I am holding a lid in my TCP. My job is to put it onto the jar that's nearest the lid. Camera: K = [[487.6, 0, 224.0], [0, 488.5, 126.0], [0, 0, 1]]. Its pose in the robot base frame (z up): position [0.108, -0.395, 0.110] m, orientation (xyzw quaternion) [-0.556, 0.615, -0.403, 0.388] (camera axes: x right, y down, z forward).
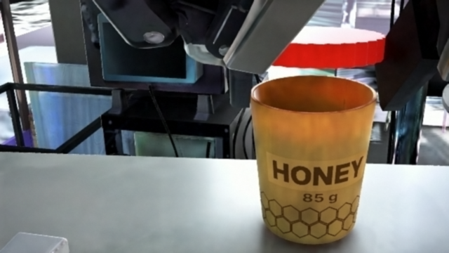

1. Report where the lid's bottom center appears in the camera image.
(311, 55)

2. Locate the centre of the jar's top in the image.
(312, 91)

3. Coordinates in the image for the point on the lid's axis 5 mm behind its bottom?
(312, 41)

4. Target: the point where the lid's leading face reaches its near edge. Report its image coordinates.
(310, 69)

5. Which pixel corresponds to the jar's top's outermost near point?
(311, 113)

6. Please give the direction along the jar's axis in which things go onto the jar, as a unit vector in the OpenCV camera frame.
[0.03, 0.93, 0.37]

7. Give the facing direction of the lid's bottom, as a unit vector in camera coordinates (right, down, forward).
[0.01, 0.95, 0.31]

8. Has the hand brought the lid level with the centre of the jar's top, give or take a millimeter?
No

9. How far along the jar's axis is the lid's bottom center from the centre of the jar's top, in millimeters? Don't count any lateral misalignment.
12.2 mm

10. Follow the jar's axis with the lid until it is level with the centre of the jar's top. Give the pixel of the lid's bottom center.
(310, 88)

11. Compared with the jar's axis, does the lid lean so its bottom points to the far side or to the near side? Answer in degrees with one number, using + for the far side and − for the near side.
-4.3

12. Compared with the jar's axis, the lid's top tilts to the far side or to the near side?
Far side

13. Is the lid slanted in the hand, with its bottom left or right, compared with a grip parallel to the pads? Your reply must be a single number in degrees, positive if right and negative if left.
1.5

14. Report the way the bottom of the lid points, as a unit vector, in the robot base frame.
[-0.07, 0.03, -1.00]

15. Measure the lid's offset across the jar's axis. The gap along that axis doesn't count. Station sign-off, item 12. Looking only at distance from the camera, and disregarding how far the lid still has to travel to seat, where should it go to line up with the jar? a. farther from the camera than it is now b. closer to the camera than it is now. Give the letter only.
b

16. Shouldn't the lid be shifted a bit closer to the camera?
Yes

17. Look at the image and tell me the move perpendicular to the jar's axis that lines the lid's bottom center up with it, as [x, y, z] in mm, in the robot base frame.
[-3.6, 0.2, 0.0]

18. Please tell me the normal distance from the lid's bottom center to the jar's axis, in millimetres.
3.6 mm

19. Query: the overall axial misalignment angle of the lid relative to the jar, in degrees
4.4°
